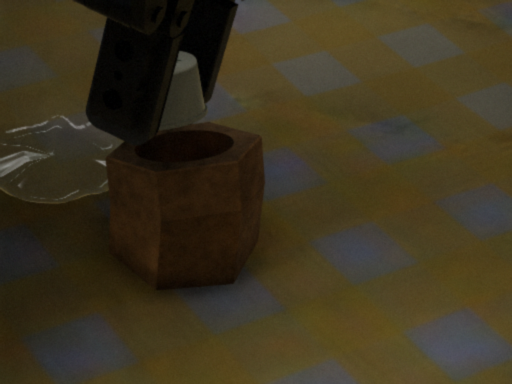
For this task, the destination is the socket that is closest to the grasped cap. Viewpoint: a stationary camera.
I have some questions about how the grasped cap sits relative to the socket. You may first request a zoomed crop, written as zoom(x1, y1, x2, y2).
zoom(0, 0, 290, 290)
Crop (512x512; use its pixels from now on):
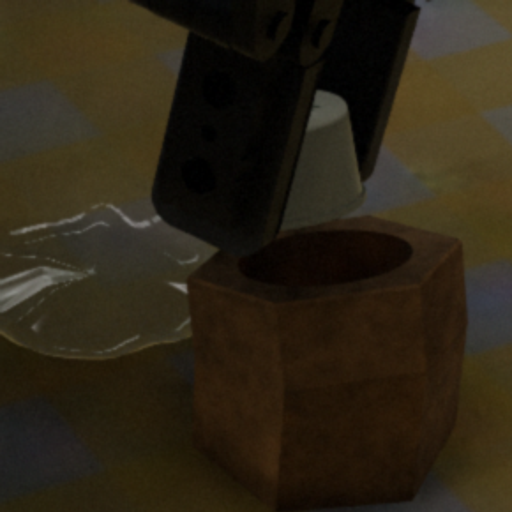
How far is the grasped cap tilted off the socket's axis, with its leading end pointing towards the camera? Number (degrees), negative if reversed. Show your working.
If it were straight, the grasped cap would be seen about 73° from end-on
It's seen about 74° from end-on
Its rear end leans 74 - 73 = 1° further from the camera, so its leading end points nearer to the camera
Answer: +1
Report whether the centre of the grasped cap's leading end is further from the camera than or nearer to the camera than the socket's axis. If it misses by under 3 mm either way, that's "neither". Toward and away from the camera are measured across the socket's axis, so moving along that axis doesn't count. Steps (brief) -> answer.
Leading end at [279, 205], socket at [325, 257]
Gap along the axis ≈ 15.4 mm
Pushed straight in, it lands at [286, 287]
Its miss has a component of 26.7 px nearer to the camera
Scale that way ≈ 1.72 px/mm
Offset = 26.7 / 1.72 = 15.5 mm
Answer: nearer
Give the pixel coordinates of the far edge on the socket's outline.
[322, 231]
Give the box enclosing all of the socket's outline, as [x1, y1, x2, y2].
[237, 230, 412, 286]
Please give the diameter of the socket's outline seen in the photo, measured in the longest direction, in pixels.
175 px
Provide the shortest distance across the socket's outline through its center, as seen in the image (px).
54 px
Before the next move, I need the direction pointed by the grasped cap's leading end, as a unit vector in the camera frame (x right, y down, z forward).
[0.09, 0.94, 0.33]
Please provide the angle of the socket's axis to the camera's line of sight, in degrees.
72°
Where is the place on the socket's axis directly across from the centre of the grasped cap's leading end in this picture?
[317, 177]
